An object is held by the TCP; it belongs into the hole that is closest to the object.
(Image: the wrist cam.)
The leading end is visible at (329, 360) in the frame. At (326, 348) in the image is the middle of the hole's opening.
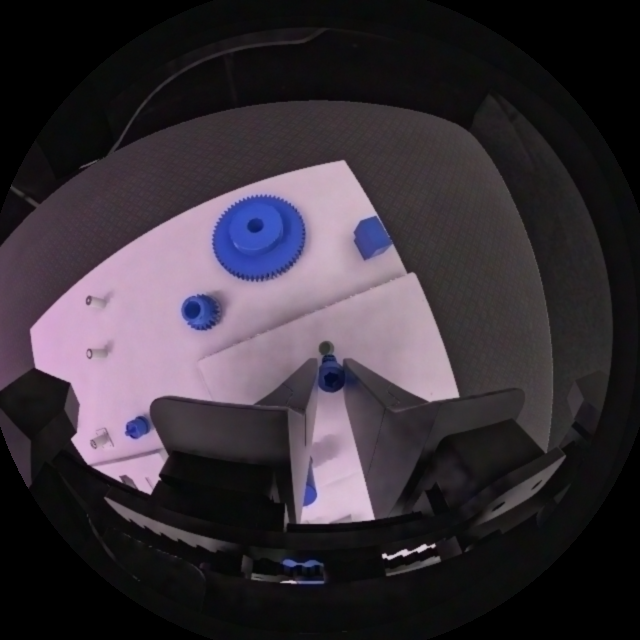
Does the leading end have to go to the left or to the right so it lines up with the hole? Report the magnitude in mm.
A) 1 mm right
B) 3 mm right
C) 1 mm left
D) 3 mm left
C

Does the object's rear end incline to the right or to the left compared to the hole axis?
left

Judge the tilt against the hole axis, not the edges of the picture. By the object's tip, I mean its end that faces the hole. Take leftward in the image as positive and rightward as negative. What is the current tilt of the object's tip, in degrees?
-7°

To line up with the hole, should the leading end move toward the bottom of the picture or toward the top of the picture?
up

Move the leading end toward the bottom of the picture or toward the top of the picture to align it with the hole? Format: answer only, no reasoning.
up

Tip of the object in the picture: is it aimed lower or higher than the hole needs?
higher

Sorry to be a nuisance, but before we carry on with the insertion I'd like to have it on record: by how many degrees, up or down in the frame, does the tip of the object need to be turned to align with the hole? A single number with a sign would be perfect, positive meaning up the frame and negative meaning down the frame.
-14°
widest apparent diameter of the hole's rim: 16 px
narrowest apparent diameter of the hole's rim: 15 px
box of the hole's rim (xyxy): [318, 340, 333, 356]
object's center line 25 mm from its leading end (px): (330, 378)
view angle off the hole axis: 8 degrees
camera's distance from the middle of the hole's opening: 13.4 cm

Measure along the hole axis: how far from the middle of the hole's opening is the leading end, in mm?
Unclear from nearly end-on: about 0 to 8 mm. A side view would settle it.
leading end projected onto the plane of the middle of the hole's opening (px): (328, 360)
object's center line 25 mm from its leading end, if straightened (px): (337, 365)
